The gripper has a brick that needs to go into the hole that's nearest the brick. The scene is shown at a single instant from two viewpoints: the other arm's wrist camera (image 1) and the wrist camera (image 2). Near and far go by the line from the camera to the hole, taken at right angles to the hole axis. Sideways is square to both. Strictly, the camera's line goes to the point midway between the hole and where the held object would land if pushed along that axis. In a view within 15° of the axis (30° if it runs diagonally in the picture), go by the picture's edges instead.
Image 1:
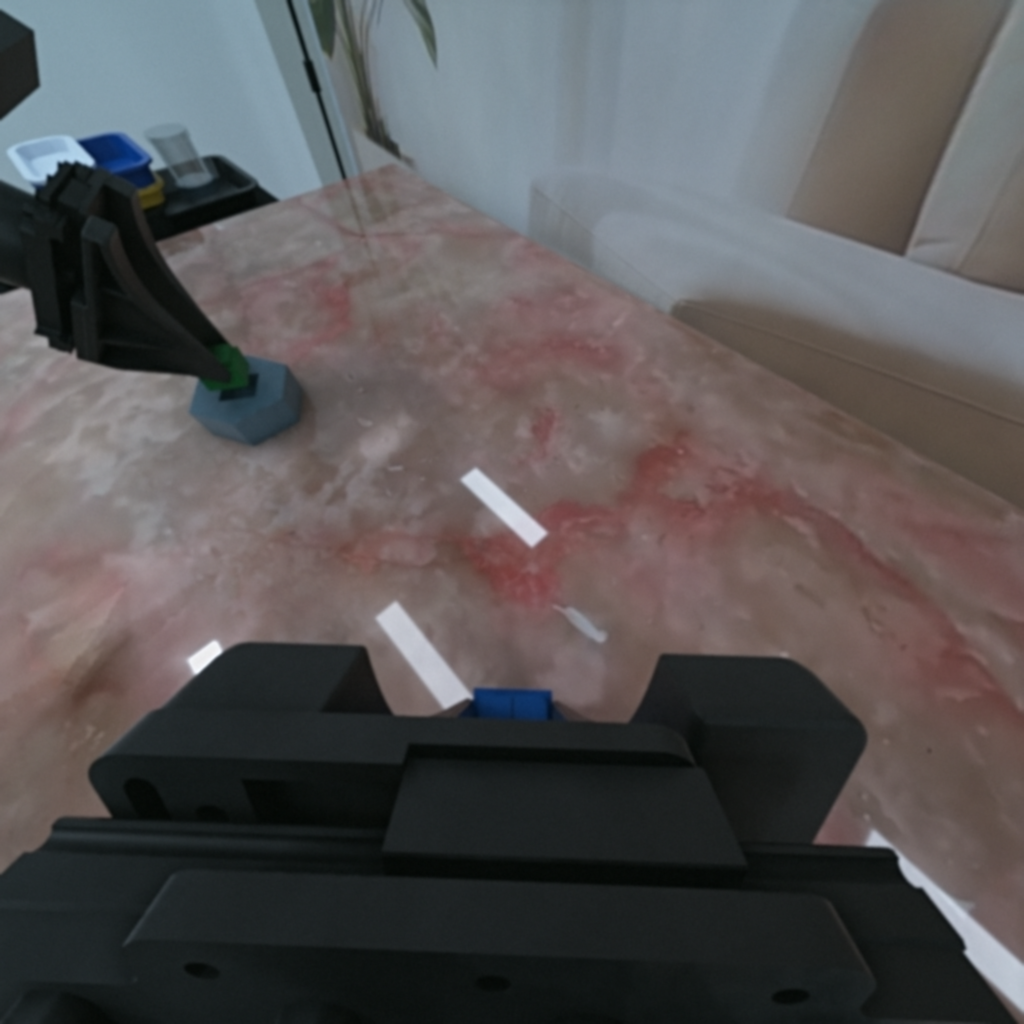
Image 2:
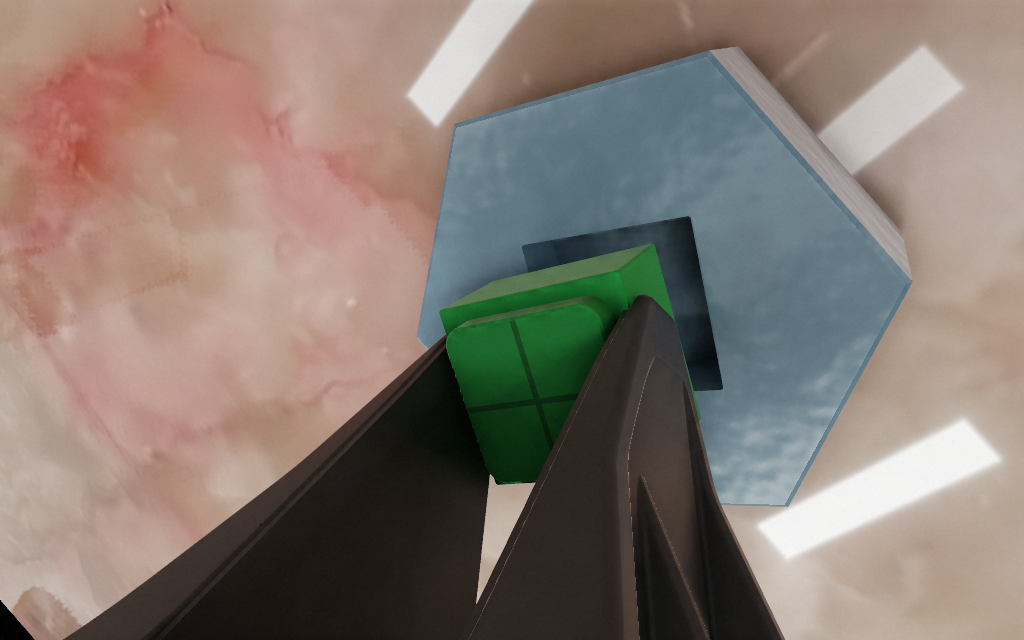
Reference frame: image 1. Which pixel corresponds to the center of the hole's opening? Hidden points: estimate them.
[239, 386]

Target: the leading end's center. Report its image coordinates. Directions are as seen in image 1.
[230, 377]

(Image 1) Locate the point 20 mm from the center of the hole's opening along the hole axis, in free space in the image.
[224, 369]

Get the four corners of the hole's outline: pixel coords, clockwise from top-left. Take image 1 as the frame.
[223, 377], [259, 372], [255, 396], [218, 401]

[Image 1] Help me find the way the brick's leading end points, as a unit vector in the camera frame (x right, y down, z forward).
[-0.05, 0.49, 0.87]

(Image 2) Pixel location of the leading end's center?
[592, 348]

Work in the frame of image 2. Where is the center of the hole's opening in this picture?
[619, 315]

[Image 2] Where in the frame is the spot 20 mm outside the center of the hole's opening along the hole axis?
[584, 357]

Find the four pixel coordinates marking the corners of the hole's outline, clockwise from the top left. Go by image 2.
[521, 245], [690, 215], [723, 389], [561, 398]

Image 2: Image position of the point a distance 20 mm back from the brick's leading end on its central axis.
[548, 391]

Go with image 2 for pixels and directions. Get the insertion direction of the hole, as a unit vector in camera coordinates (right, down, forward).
[0.42, -0.35, 0.84]

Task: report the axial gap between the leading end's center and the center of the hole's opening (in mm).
9.7 mm

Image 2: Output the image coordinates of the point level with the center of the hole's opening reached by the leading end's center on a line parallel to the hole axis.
[608, 328]

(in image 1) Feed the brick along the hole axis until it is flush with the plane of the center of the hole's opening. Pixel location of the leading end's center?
[237, 385]

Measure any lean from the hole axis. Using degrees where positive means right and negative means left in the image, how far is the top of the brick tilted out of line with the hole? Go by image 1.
3°

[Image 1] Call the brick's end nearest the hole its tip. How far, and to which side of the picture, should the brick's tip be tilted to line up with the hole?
3° to the right

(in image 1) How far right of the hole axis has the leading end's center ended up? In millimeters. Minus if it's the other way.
-0.5

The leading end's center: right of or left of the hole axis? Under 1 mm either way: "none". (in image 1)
none

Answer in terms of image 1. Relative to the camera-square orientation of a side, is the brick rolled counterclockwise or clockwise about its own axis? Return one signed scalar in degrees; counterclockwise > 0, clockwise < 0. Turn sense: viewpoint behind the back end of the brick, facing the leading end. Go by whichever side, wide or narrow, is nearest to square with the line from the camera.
-26

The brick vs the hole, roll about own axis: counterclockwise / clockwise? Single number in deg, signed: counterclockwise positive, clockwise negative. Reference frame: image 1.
+4

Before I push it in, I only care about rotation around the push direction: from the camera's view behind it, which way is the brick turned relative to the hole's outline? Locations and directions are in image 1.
Counterclockwise

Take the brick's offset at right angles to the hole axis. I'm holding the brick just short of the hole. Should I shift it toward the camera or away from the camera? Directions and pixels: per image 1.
I should shift it toward the camera.

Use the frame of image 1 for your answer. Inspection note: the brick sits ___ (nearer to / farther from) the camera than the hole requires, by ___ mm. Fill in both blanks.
Farther from, 3.5 mm
